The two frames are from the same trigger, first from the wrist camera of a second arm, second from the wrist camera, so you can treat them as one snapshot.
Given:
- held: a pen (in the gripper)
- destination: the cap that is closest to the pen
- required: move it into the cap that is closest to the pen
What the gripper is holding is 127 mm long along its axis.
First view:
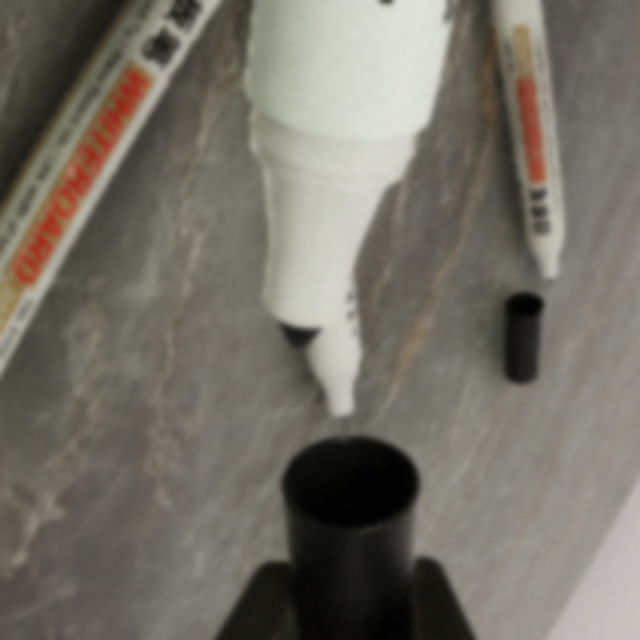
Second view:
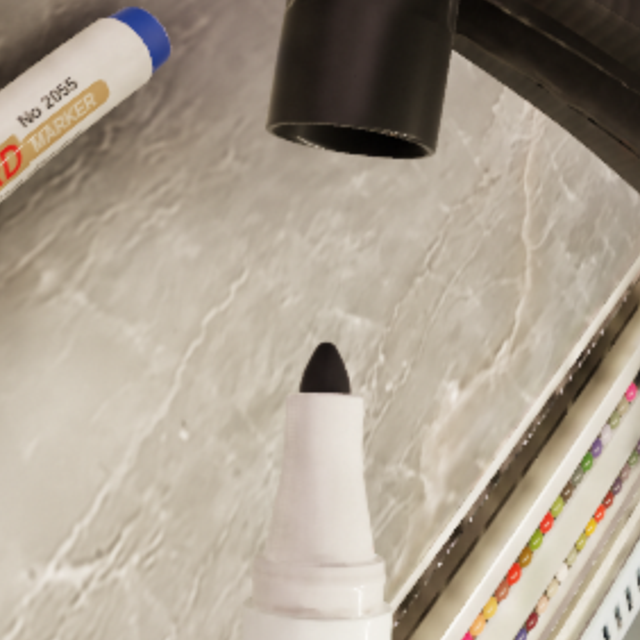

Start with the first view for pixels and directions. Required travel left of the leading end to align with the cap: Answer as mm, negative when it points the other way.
-5
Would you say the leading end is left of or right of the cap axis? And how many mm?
left, 5 mm
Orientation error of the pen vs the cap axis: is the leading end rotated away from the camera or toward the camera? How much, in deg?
away, 6.6°
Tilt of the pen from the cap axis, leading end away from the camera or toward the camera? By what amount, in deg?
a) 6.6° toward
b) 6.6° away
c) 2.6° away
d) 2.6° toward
b
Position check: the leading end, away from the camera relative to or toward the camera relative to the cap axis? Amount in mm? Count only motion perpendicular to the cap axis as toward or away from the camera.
toward, 1 mm
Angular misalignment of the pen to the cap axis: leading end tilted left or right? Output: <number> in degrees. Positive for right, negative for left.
-9.8
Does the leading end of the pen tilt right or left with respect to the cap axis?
left
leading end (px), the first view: (296, 345)
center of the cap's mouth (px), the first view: (350, 480)
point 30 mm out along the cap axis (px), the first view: (346, 212)
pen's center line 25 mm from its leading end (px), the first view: (340, 82)
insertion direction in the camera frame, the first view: [0.03, 0.91, 0.41]
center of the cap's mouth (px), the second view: (350, 141)
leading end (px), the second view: (326, 341)
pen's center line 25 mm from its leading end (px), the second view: (317, 617)
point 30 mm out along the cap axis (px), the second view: (297, 487)
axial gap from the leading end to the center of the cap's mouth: 17 mm
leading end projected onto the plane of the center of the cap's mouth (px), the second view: (356, 151)
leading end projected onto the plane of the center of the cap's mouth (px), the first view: (305, 486)
